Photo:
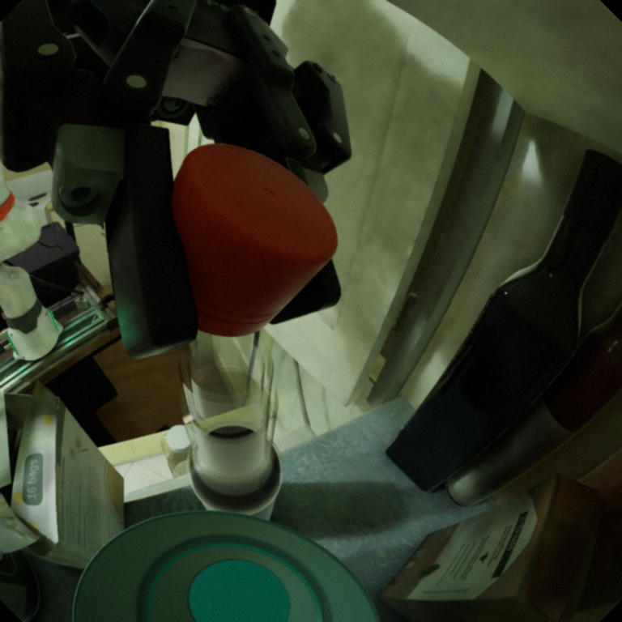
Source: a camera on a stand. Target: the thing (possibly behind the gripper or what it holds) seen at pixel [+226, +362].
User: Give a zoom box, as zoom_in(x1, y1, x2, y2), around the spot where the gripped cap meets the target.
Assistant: zoom_in(60, 130, 390, 460)
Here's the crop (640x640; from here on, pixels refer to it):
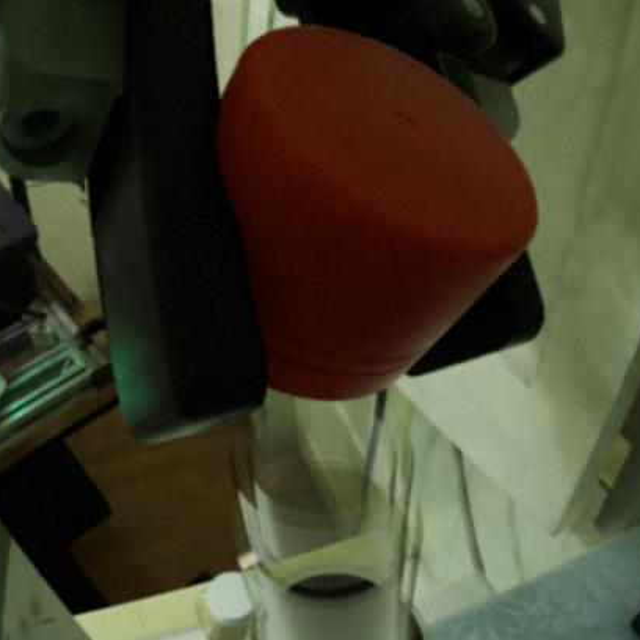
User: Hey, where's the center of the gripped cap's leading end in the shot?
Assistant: (302, 275)
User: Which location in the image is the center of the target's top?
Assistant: (321, 451)
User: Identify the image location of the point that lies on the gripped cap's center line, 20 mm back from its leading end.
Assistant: (391, 140)
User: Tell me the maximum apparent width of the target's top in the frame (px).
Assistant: 185 px
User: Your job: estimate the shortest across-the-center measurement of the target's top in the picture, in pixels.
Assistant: 142 px
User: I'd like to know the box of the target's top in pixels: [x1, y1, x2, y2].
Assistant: [230, 387, 415, 529]
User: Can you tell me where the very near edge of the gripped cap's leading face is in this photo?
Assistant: (285, 396)
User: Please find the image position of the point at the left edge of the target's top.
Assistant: (228, 454)
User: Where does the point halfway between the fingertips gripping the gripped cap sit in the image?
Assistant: (354, 387)
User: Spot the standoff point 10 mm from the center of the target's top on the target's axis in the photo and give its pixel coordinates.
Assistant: (319, 399)
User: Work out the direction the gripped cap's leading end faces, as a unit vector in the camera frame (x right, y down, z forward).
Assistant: [-0.59, 0.53, 0.61]
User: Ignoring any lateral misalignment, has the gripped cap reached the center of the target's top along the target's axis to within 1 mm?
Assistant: no
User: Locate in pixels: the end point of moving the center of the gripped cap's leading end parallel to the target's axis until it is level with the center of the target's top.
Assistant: (308, 439)
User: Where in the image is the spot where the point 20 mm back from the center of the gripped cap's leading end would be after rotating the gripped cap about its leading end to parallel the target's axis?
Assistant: (307, 98)
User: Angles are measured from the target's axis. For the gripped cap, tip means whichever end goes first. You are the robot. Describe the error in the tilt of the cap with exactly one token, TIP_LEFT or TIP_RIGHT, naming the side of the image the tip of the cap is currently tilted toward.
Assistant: TIP_LEFT
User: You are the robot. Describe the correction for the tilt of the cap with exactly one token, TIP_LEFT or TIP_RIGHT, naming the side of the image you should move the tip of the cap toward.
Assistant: TIP_RIGHT
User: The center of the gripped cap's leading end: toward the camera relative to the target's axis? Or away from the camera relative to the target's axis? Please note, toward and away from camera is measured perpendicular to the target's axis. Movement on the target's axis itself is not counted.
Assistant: away
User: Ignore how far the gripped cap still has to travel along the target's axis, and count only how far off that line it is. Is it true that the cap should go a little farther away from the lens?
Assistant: No
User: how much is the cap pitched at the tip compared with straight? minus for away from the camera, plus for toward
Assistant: -17°
